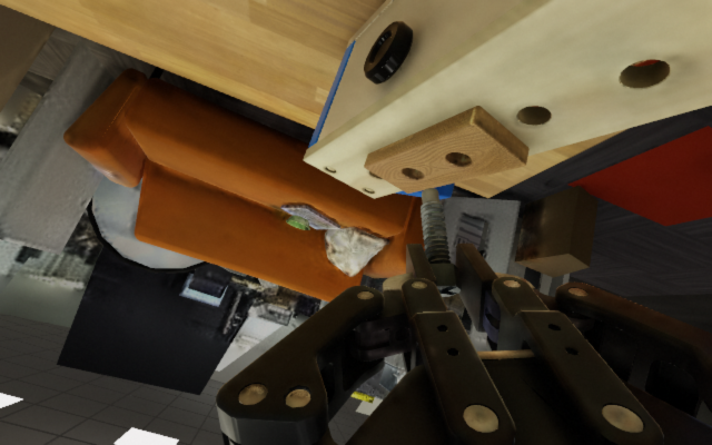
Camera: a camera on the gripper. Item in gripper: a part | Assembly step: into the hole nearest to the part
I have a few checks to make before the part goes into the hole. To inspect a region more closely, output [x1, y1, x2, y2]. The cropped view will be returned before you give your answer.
[340, 100, 500, 260]
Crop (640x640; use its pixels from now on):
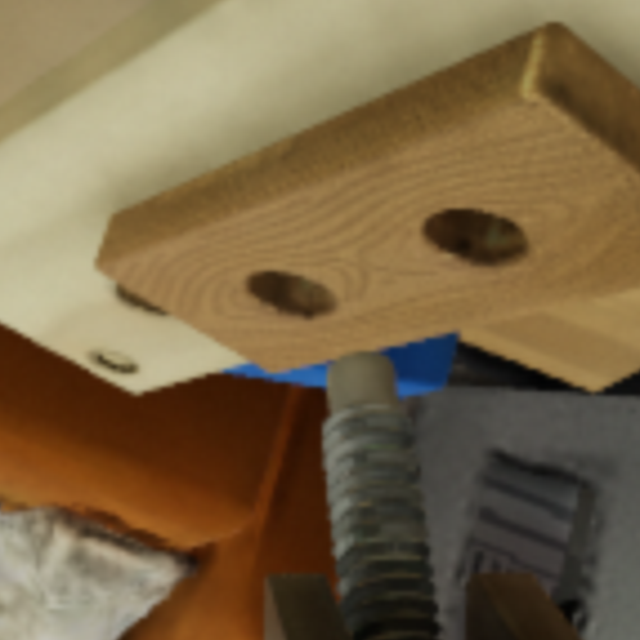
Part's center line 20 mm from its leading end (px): [376, 506]
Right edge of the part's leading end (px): [393, 366]
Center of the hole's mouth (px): [474, 238]
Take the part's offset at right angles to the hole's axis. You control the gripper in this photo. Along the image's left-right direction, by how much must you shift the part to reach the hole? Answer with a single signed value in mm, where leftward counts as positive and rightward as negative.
-10 mm
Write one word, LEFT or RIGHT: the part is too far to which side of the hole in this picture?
LEFT
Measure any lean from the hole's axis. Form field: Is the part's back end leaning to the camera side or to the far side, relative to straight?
The back end leans 9.6° to the camera side.
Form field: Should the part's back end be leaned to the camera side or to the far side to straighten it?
The back end should be leaned 9.6° to the far side.
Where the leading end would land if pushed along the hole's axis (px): [399, 220]
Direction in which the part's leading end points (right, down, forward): [0.00, -0.88, 0.47]
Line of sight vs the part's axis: 57.7 degrees
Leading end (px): [359, 367]
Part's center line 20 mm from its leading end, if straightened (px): [320, 511]
